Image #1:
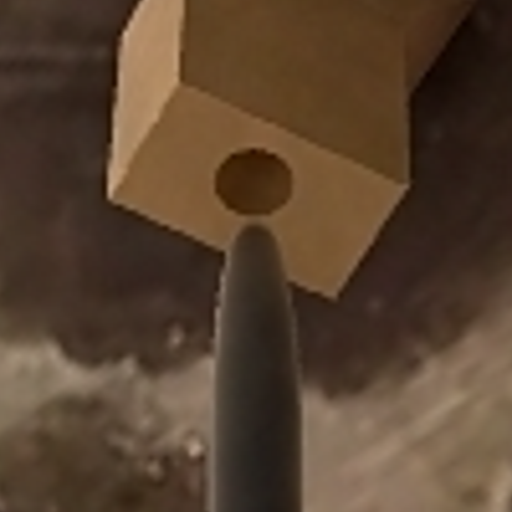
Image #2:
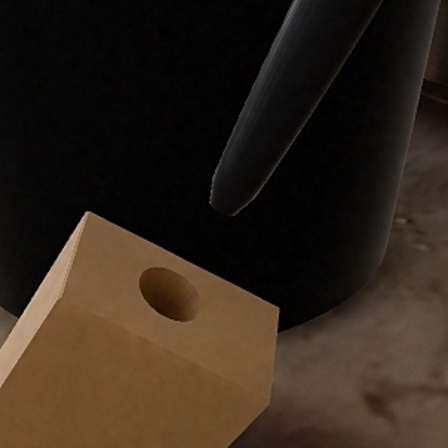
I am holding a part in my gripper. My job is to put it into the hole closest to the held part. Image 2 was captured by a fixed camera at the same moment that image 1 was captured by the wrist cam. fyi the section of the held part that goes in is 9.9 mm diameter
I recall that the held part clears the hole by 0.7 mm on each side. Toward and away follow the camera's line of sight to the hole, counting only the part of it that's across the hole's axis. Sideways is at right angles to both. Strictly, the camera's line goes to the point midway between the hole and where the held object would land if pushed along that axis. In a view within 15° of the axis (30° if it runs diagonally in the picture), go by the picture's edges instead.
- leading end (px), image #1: [254, 236]
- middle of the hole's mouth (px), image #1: [254, 183]
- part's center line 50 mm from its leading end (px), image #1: [256, 394]
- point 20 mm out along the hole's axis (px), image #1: [251, 265]
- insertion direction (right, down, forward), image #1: [0.02, -0.68, 0.73]
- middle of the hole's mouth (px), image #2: [170, 293]
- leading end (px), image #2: [222, 207]
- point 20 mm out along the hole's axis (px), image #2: [236, 207]
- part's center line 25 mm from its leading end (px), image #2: [306, 56]
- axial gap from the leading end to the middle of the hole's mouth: 17 mm
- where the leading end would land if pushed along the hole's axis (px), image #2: [167, 281]
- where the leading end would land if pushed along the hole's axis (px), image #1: [256, 166]
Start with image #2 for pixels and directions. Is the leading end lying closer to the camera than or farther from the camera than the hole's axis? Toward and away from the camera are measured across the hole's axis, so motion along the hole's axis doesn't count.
farther
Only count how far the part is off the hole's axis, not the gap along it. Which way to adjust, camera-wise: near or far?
Near.
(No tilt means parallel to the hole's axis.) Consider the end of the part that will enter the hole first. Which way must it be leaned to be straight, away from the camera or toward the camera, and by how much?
Away from the camera, 9°
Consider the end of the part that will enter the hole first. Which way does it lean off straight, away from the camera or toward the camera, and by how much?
Toward the camera, 9°
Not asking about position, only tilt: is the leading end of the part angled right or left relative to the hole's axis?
right
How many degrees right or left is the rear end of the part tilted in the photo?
7° left.
